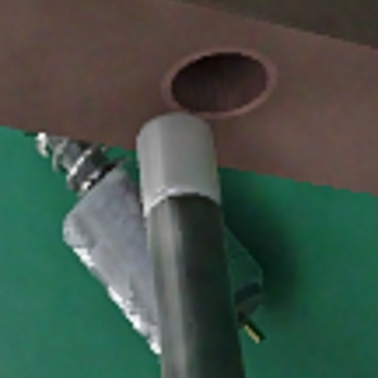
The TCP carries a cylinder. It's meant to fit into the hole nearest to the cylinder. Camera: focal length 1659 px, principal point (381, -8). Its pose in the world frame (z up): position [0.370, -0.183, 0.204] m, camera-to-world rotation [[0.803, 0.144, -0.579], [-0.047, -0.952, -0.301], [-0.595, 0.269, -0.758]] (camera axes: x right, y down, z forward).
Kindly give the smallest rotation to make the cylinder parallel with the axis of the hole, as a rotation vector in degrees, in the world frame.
[3, 1, -2]

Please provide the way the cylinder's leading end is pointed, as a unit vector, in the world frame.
[-0.64, 0.49, -0.60]

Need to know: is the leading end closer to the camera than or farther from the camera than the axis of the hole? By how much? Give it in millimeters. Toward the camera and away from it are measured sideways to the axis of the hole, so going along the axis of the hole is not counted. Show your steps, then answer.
Leading end at (173, 132), hole at (219, 83)
Gap along the axis ≈ 2.6 mm
Pushed straight in, it lands at (170, 111)
Its miss has a component of 19.4 px farther from the camera
Scale that way ≈ 6.0 px/mm
Offset = 19.4 / 6.0 = 3.2 mm
Answer: farther, 3.2 mm

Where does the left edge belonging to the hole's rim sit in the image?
(170, 91)

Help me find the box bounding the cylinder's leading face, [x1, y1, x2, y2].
[136, 108, 211, 156]

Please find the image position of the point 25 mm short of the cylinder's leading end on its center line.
(200, 350)

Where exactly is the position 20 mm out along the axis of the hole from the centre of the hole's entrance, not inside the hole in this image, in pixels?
(248, 257)

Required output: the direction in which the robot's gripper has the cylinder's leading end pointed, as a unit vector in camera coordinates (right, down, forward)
[-0.18, -0.72, 0.68]

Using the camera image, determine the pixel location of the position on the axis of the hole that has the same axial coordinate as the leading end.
(223, 105)

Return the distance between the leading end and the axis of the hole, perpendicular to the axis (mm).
6.1 mm
